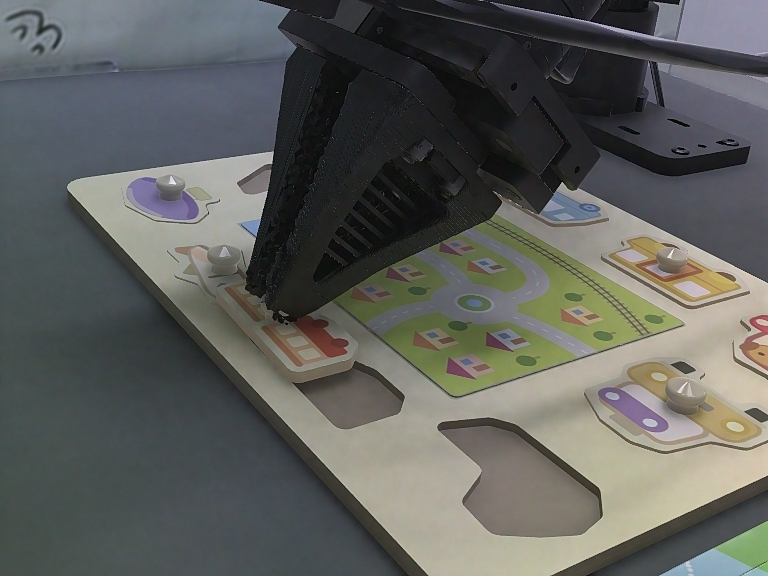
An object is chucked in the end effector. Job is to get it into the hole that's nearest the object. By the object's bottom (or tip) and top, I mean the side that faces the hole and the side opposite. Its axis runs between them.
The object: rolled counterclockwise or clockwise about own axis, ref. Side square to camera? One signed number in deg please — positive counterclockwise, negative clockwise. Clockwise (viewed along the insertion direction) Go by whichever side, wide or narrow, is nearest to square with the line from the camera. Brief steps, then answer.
Across its bottom, its midline runs from (249, 336) to (322, 319)
Square to the camera, that would run from (245, 327) to (327, 329)
So it's rolled about 27° counterclockwise
Answer: 27

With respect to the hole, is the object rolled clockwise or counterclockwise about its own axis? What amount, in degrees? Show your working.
Across its bottom, its midline runs from (249, 336) to (322, 319)
Matched to the hole, that would run from (249, 337) to (321, 319)
So it's rolled about 1° clockwise
Answer: 1° clockwise

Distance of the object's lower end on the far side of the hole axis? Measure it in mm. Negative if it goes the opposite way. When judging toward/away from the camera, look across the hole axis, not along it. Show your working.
Bottom at (286, 328), hole at (326, 368)
Gap along the axis ≈ 1.8 mm
Pushed straight in, it lands at (286, 333)
Its miss has a component of 33.3 px away from the camera
Scale that way ≈ 1.59 px/mm
Offset = 33.3 / 1.59 = 20.9 mm
Answer: 20.9

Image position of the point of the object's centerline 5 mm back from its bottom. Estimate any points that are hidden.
(286, 315)

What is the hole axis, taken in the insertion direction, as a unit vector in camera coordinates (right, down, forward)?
[-0.08, 0.89, 0.45]

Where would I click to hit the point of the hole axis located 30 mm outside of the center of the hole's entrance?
(332, 283)

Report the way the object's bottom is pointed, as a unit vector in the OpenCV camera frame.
[-0.07, 0.88, 0.46]

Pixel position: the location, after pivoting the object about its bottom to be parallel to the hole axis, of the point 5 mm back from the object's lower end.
(286, 315)
